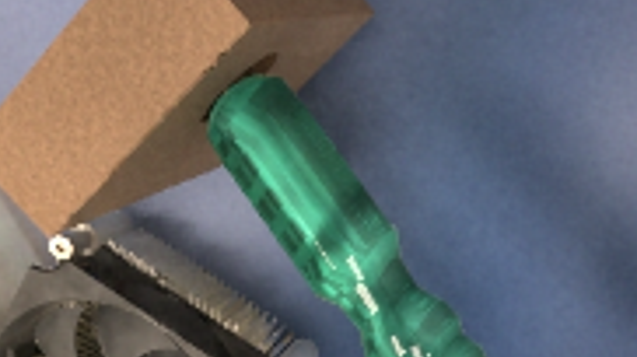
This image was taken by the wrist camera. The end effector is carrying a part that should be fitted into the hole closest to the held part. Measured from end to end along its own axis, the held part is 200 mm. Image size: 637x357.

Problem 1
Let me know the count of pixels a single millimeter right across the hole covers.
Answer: 4.1

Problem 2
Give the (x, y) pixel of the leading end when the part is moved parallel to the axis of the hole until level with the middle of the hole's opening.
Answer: (231, 92)

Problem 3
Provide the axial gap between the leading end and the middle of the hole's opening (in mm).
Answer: 1.9

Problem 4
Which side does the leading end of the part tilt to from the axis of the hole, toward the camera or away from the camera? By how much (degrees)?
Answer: 14° away

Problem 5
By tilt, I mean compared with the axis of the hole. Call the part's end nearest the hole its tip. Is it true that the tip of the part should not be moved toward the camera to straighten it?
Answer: No

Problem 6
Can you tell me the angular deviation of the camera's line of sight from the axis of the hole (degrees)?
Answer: 78

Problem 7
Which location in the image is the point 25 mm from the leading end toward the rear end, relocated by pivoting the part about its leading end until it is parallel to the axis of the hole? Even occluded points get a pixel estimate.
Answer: (306, 177)

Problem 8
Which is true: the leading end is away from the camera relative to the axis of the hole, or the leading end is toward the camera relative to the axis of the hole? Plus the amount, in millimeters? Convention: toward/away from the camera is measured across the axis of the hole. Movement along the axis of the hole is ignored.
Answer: Can't tell exactly from this view: probably between 13.0 mm toward and 3.0 mm away. I'd look again from closer, or from another side.

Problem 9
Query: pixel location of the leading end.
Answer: (236, 98)

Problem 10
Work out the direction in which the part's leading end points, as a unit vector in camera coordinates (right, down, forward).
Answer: [-0.60, -0.79, 0.08]

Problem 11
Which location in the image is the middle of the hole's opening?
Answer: (240, 87)

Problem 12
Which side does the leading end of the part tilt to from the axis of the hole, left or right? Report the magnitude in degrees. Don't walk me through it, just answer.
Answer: 4° right
